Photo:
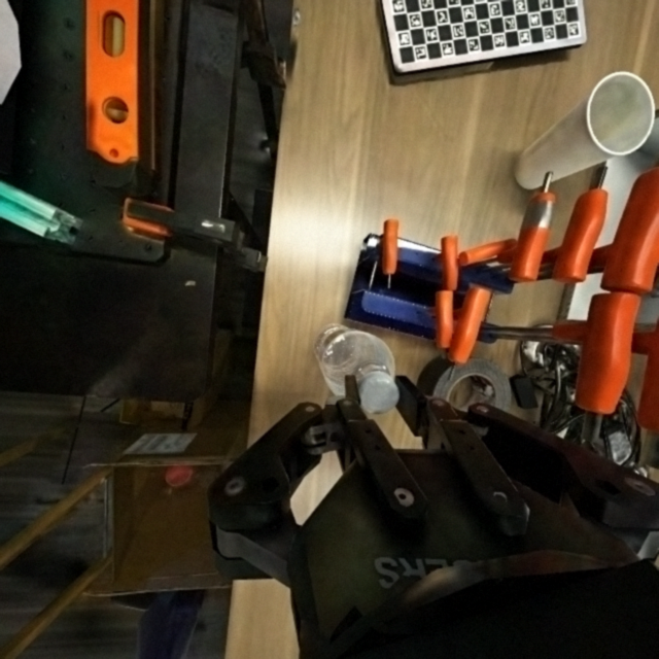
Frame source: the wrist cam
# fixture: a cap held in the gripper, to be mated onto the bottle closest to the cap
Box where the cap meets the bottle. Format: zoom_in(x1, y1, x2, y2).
zoom_in(330, 330, 440, 440)
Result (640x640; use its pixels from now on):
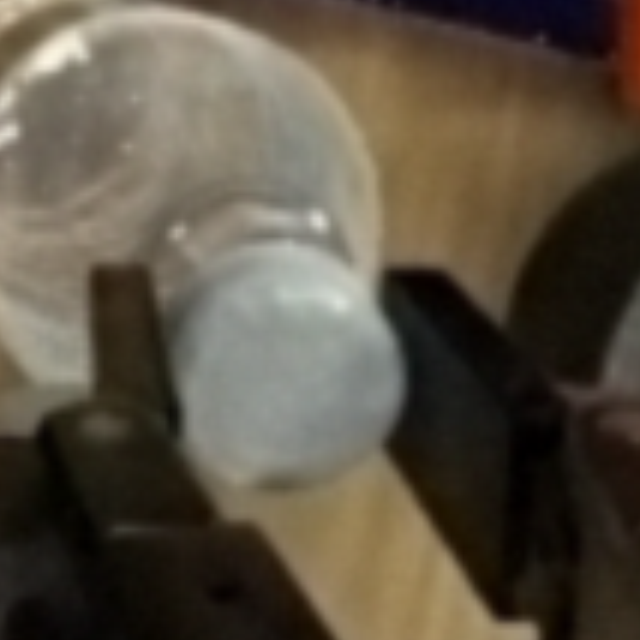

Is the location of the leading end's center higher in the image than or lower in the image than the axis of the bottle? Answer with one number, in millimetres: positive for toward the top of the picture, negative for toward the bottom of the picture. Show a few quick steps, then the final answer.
Leading end at x=267, y=343, bottle at x=270, y=304
Gap along the axis ≈ 6.3 mm
Pushed straight on, it lands at x=251, y=325
Its miss has a component of 21.1 px toward the bottom of the picture
Scale that way ≈ 8.05 px/mm
Offset = 21.1 / 8.05 = 2.6 mm
=> -2.6

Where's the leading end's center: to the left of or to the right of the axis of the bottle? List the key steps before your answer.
Leading end at x=267, y=343, bottle at x=270, y=304
Gap along the axis ≈ 6.3 mm
Pushed straight on, it lands at x=251, y=325
Its miss has a component of 18.4 px to the left
Scale that way ≈ 8.01 px/mm
Offset = 18.4 / 8.01 = 2.3 mm
=> left

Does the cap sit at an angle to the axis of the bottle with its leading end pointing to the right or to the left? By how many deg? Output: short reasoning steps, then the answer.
Leading end at x=267, y=343
10 mm back along its center line: x=285, y=395
If it were straight, that would be at x=296, y=374
The difference has a component of 9.4 px to the left
At about 8.83 px/mm, that's 9.4 / 8.83 = 1.1 mm
Its rear end leans asin(1.1 / 10) = 6° that way, so its leading end points to the right
=> 6° right

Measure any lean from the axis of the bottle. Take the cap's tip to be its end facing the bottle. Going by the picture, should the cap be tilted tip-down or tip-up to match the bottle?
tip-down

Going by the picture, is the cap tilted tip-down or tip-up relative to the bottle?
tip-up

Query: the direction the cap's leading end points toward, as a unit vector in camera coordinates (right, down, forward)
[-0.01, -0.33, 0.94]
